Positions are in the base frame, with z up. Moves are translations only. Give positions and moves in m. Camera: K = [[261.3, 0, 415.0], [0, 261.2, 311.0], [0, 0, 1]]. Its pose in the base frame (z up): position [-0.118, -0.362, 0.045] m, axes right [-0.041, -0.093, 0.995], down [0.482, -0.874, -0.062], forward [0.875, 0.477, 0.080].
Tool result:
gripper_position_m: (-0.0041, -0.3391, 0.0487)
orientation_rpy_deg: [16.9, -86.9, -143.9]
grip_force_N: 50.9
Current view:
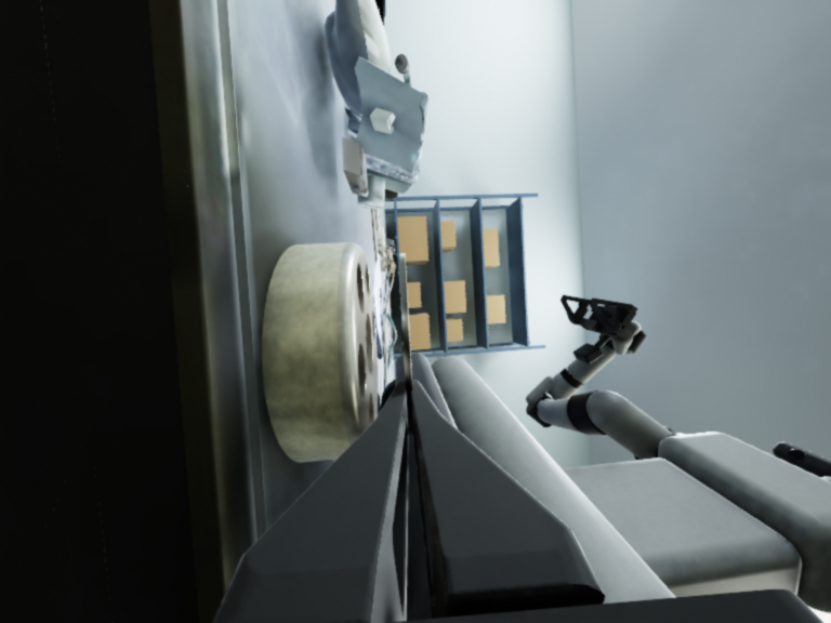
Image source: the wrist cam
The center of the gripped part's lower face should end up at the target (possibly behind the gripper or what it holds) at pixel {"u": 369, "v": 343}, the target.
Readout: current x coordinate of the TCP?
-0.0041

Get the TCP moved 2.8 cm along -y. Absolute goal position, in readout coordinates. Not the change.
(-0.0041, -0.3671, 0.0487)
